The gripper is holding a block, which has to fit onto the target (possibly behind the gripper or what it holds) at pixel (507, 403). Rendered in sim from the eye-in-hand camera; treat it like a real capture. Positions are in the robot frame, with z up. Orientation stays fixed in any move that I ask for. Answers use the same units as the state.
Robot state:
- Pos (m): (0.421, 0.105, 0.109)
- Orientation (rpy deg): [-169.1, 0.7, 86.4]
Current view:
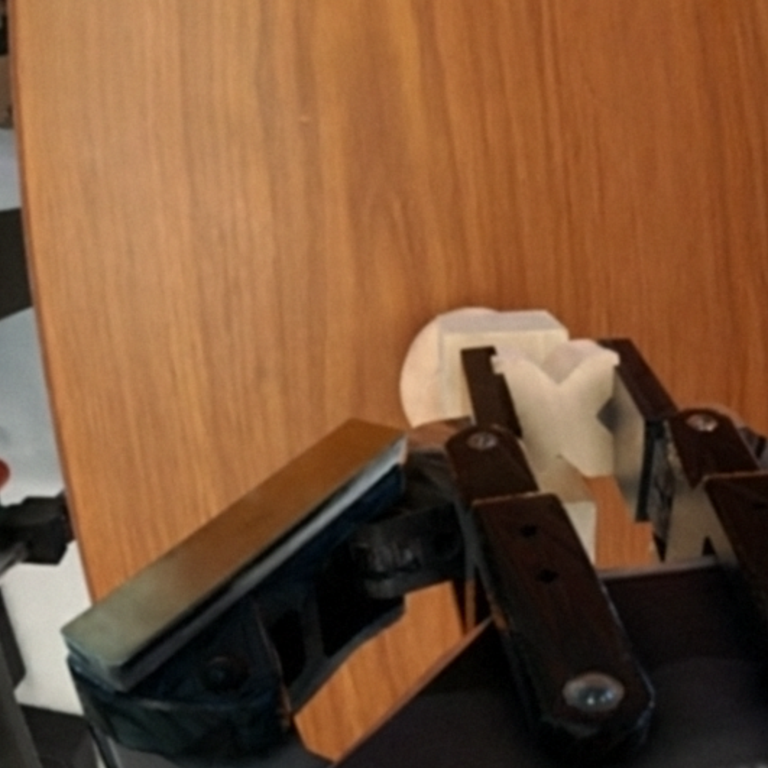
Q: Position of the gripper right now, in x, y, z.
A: (0.421, 0.105, 0.109)

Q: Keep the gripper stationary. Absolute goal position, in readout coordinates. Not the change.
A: (0.421, 0.105, 0.109)
